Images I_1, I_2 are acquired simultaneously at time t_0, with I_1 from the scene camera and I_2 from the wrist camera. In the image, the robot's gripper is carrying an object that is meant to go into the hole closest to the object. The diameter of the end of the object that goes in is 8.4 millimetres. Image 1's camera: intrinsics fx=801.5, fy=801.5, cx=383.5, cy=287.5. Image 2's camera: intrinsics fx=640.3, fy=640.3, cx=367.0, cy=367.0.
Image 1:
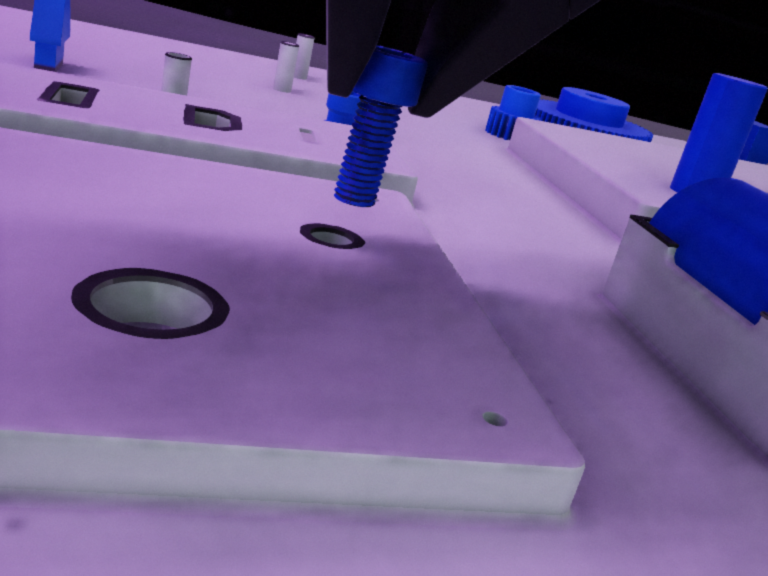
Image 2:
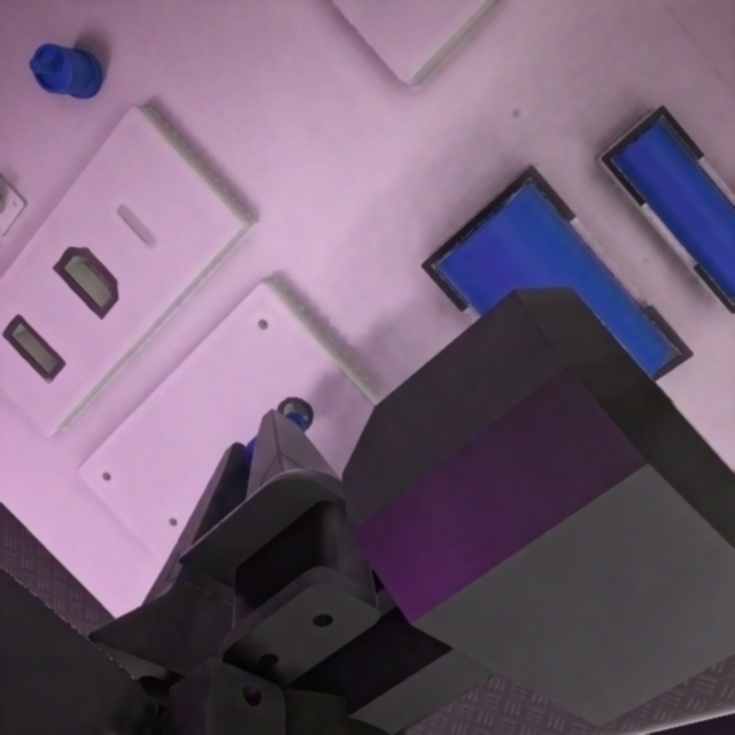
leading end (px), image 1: [354, 199]
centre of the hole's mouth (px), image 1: [332, 235]
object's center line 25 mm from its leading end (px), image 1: [386, 69]
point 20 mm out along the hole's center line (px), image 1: [352, 137]
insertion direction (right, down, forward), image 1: [-0.22, 0.90, 0.38]
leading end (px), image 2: [294, 424]
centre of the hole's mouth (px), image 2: [295, 414]
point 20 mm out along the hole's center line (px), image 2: [273, 438]
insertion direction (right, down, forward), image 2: [0.22, -0.30, 0.93]
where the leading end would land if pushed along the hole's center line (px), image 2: [303, 414]
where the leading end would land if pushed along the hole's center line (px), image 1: [345, 240]
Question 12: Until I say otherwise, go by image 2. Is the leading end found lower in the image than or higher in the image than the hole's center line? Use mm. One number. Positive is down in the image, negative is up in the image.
0
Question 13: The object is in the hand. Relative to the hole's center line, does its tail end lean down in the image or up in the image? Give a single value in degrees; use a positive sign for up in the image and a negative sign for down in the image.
1
